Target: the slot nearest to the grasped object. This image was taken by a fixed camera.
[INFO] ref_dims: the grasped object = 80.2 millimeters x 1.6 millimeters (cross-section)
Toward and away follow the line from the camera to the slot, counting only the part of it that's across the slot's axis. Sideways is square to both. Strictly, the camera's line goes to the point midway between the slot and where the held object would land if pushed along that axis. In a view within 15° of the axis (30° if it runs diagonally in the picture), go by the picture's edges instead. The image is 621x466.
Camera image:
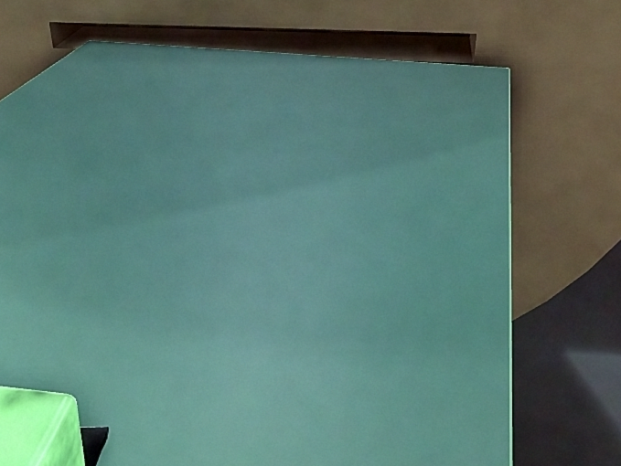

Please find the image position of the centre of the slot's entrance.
[248, 41]
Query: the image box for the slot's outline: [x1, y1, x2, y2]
[49, 22, 476, 63]
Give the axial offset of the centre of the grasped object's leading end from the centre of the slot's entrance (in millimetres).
6
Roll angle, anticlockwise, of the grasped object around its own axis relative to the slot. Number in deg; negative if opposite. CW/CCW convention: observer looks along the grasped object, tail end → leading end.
0
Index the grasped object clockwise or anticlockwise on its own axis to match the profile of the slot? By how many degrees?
0°
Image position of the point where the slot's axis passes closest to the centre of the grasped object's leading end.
[242, 50]
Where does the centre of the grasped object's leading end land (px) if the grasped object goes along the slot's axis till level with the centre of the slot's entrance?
[286, 47]
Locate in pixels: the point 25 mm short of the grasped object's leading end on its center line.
[242, 108]
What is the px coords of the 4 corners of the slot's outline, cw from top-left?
[49, 22], [476, 33], [473, 63], [53, 48]
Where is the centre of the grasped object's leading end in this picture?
[281, 56]
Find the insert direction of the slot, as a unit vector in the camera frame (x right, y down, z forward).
[0.24, -0.46, 0.85]
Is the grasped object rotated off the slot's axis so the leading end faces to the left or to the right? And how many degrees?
4° right
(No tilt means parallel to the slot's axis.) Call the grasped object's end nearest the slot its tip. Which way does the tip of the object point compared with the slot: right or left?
Right
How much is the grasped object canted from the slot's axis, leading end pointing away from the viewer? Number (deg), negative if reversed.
-3
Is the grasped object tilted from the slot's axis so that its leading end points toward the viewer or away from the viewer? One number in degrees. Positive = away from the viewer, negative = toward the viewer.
-3
